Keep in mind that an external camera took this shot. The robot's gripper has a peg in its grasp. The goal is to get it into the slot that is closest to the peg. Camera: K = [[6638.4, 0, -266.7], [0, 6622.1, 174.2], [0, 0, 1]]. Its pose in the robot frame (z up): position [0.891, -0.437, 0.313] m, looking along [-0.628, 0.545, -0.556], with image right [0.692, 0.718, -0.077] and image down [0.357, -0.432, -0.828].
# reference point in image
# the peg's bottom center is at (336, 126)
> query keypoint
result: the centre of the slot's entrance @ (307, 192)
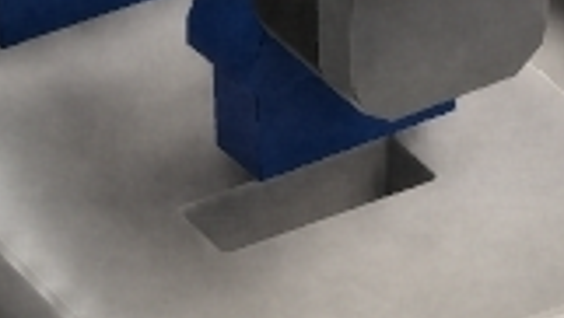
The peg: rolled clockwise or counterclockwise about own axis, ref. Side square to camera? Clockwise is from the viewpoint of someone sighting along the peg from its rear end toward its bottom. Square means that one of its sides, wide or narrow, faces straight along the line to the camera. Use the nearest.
Counterclockwise
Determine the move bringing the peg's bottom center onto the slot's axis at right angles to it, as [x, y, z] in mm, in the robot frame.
[1.7, -5.5, 0.0]
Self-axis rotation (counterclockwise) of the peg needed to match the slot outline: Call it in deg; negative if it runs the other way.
-2
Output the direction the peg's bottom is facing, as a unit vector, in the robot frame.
[0.01, -0.01, -1.00]
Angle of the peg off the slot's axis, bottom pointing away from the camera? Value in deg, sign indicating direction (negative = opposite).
-1
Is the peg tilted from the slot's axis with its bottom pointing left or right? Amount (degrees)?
0°
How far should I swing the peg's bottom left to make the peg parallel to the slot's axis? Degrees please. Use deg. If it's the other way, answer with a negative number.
0
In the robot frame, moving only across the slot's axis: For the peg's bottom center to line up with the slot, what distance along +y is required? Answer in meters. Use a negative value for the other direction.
-0.005
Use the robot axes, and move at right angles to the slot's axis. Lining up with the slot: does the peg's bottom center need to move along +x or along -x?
+x
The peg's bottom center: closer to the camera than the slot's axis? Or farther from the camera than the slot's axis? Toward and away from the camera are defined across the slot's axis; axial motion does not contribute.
Farther
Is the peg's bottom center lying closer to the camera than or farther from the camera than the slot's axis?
Farther
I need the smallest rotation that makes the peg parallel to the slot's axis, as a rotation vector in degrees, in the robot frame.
[1, 0, 0]
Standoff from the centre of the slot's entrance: 0.003 m
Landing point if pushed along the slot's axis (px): (337, 154)
